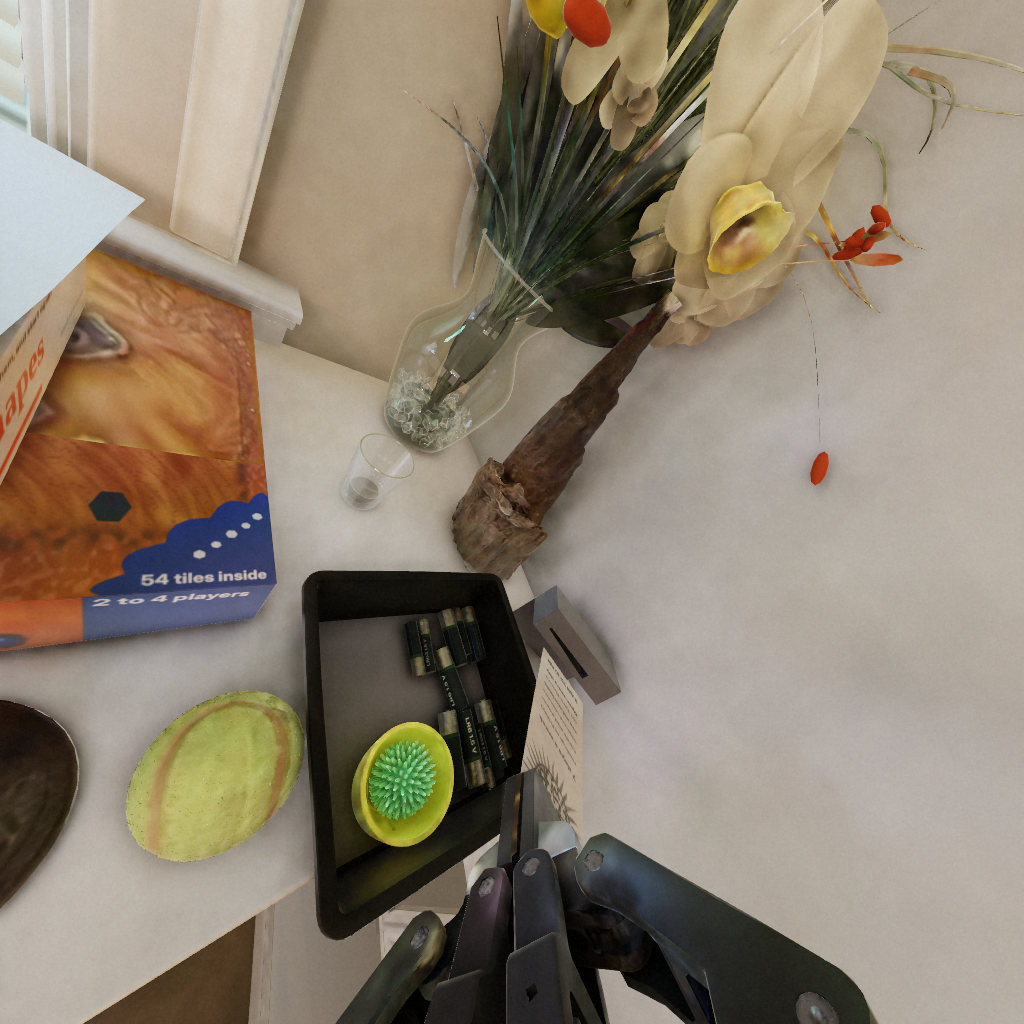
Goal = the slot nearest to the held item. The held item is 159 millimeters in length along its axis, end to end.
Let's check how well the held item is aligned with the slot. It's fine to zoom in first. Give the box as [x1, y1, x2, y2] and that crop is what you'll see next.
[320, 500, 820, 1000]
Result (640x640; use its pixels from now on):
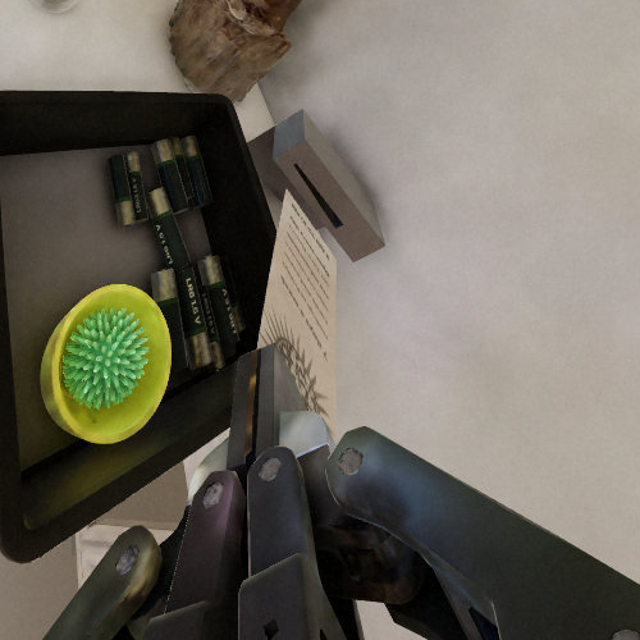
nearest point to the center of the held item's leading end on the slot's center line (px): (321, 226)
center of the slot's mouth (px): (318, 195)
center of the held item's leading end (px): (311, 223)
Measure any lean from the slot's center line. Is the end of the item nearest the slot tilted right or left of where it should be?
right
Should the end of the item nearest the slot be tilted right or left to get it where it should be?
left
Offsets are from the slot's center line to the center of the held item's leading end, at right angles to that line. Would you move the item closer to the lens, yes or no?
No
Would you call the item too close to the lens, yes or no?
Yes
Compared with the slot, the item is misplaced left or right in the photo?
Left
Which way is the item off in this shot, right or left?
It's off to the left.
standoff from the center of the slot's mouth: 32.0 mm
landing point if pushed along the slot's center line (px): (309, 192)
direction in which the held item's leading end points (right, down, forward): [0.17, 0.01, 0.99]
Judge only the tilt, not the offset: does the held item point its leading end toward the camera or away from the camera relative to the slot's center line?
away
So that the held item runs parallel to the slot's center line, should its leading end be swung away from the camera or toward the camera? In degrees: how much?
toward, 15°
